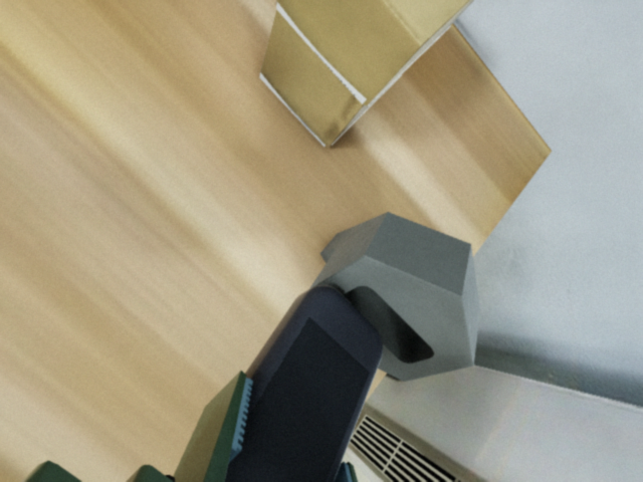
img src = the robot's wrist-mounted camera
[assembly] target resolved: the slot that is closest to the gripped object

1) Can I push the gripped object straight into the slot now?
No. Tilt the gripped object's back end 4 deg closer to the camera, pivoting on its leading end. Shift the gripped object 0.0261 m right and 0.0020 m farther from the camera. Then slide it straight in.
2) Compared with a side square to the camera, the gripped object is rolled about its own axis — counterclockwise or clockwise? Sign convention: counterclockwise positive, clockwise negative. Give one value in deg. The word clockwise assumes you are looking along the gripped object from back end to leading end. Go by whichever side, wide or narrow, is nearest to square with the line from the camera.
-25
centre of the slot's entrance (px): [386, 326]
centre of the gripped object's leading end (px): [347, 310]
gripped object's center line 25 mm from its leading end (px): [331, 342]
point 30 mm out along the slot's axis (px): [371, 365]
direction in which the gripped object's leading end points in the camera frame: [0.44, -0.61, 0.67]
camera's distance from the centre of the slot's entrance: 22.9 cm
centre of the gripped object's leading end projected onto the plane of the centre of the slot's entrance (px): [349, 306]
